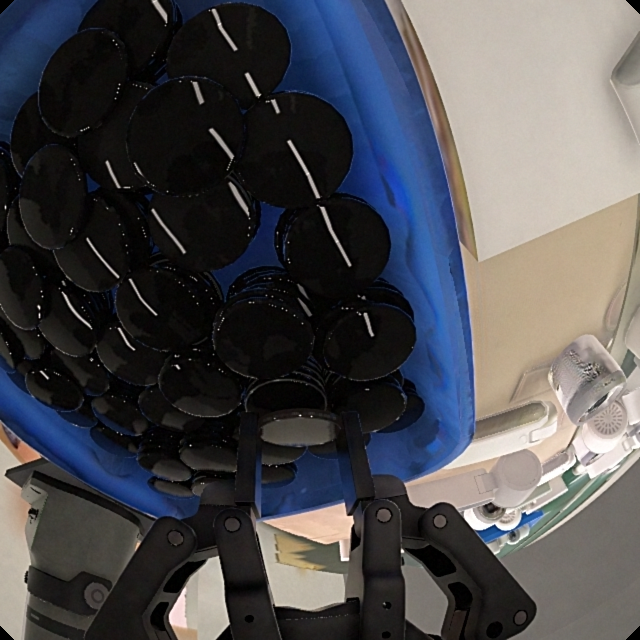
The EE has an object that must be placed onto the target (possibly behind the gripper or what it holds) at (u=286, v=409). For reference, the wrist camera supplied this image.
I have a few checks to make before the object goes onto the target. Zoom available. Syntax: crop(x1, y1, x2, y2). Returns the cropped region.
crop(190, 340, 350, 500)
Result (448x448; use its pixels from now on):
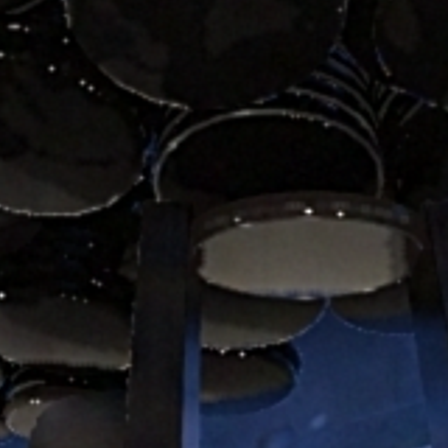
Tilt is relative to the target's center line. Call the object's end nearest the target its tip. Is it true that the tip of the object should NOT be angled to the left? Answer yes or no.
no
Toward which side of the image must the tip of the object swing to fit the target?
Left
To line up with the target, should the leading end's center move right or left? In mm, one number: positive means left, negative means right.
+5.3
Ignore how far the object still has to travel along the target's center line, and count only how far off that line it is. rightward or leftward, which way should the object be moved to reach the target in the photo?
leftward
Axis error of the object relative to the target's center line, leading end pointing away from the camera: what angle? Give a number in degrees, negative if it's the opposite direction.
-13
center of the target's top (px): [269, 195]
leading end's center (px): [306, 242]
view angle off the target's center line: 52°
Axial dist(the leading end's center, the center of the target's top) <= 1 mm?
no
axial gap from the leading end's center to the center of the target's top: 9.5 mm
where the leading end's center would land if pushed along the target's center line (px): [303, 192]
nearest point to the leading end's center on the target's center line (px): [271, 245]
